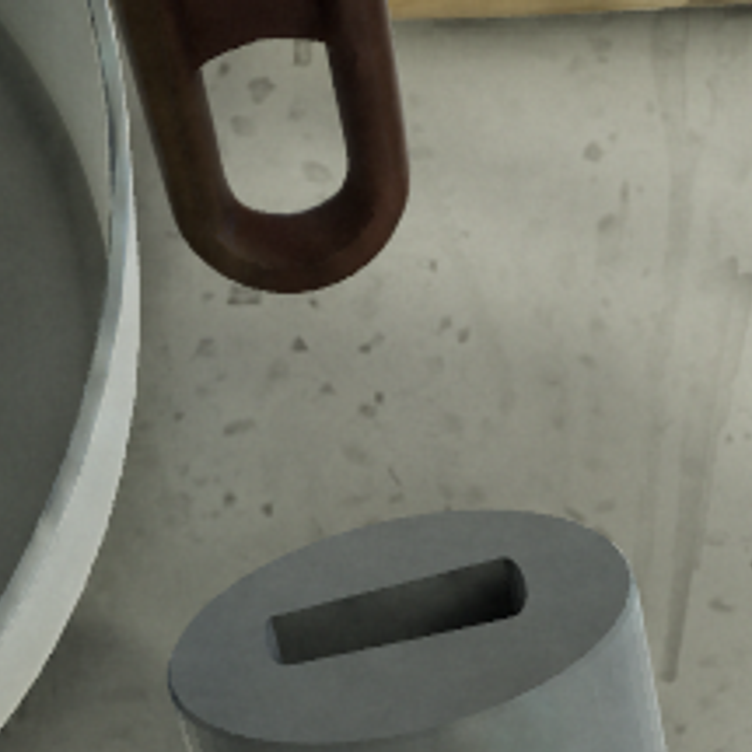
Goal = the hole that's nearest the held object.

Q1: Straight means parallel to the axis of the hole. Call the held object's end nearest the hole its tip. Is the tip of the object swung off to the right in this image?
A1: No.
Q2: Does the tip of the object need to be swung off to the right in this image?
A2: Yes.
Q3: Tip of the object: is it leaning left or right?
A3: Left.
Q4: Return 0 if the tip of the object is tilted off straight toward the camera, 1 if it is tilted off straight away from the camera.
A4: 1
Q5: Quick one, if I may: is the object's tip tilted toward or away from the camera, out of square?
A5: Away
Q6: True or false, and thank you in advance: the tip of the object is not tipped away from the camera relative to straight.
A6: False
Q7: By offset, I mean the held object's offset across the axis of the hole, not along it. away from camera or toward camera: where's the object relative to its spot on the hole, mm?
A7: toward camera, 2.3 mm
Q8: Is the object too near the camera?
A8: Yes
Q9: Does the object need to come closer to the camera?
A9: No.
